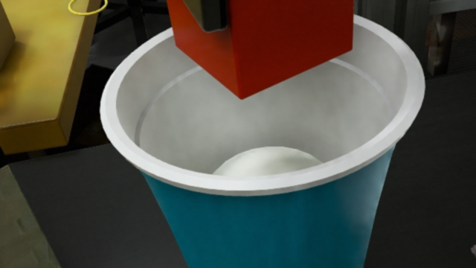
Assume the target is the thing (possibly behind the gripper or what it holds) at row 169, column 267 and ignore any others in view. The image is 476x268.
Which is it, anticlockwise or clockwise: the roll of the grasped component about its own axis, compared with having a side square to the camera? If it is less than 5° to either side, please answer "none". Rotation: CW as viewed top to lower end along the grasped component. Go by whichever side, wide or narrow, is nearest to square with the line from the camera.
Anticlockwise
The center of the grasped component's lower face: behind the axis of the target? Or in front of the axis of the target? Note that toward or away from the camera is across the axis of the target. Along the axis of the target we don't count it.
Behind
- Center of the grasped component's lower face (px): (260, 48)
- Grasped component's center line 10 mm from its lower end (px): (258, 22)
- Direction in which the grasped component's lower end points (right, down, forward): [0.11, 0.78, 0.62]
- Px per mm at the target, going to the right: 2.7
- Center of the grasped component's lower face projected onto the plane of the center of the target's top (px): (269, 141)
